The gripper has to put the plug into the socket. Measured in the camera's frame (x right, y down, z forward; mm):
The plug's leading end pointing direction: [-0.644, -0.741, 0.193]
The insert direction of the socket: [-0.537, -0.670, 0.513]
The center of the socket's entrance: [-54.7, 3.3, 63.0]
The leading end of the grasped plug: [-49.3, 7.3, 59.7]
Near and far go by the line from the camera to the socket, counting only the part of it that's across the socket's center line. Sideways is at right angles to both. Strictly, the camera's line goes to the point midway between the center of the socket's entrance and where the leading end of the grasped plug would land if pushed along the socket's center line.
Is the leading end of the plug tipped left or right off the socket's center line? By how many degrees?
left, 16°
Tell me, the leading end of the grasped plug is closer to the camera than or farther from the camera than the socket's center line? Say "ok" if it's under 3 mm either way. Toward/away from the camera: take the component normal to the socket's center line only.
ok
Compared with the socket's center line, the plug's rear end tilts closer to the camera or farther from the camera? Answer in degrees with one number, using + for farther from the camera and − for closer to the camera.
12
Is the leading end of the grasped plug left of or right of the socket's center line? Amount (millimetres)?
right, 1.6 mm
